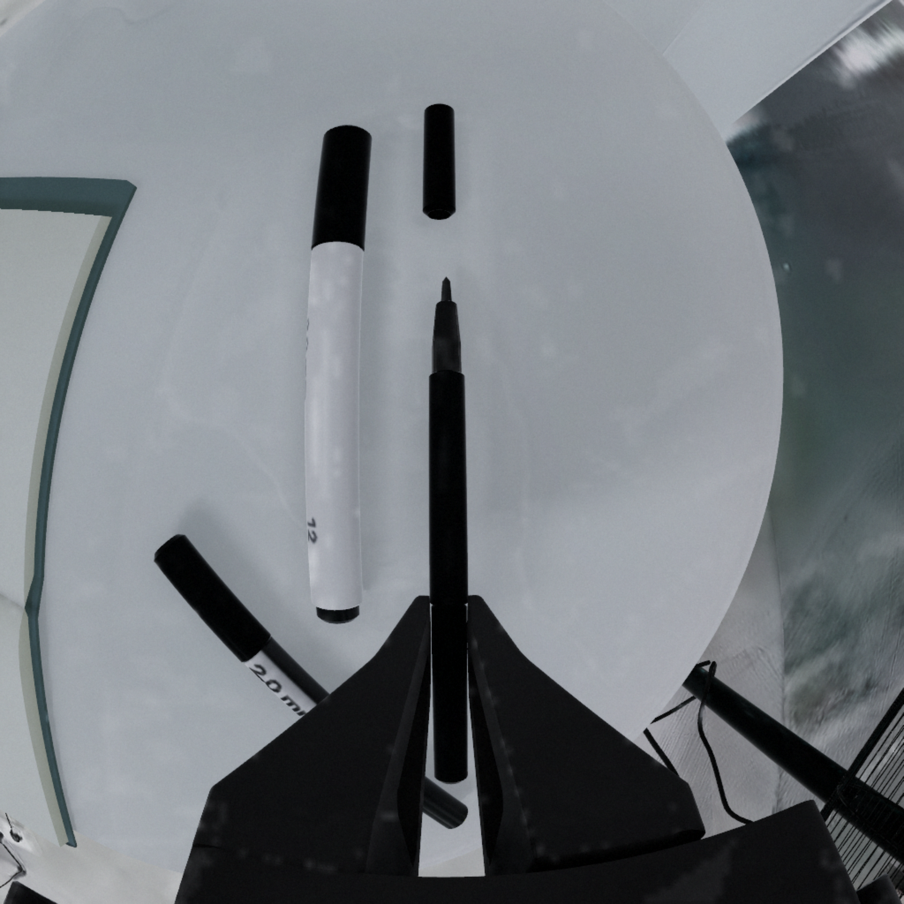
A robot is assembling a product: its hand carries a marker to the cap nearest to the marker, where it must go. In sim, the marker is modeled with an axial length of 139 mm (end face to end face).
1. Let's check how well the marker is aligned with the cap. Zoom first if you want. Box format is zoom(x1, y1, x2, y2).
zoom(350, 160, 580, 390)
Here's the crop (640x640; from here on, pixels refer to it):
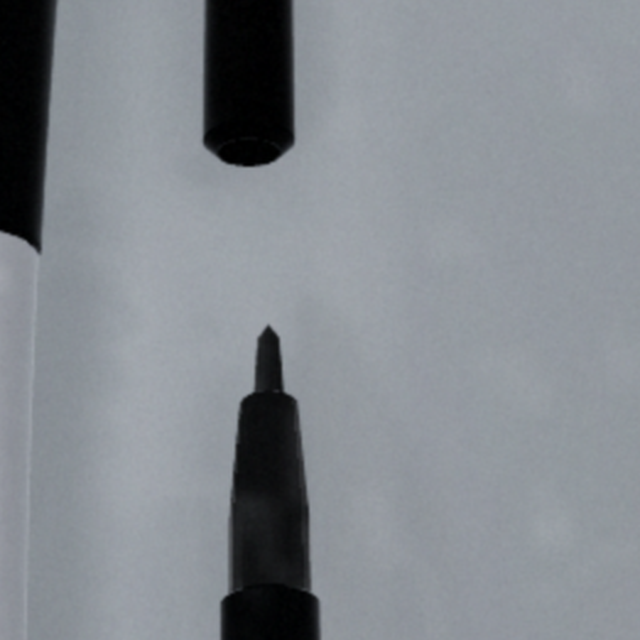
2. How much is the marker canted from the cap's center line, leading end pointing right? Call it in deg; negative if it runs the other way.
0
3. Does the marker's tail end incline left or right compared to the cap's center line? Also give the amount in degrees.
0°
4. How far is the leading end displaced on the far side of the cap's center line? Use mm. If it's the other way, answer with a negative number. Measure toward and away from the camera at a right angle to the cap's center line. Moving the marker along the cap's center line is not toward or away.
-0.6
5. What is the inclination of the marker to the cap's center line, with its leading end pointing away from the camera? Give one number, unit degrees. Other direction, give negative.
14
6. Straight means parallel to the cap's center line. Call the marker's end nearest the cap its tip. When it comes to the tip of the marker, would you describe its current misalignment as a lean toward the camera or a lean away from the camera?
Away
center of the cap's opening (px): [248, 152]
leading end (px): [268, 323]
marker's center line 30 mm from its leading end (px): [270, 586]
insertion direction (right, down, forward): [-0.01, -1.00, -0.04]
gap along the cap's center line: 20.8 mm
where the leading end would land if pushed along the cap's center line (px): [267, 150]
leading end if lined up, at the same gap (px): [249, 325]
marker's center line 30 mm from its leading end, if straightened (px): [270, 603]
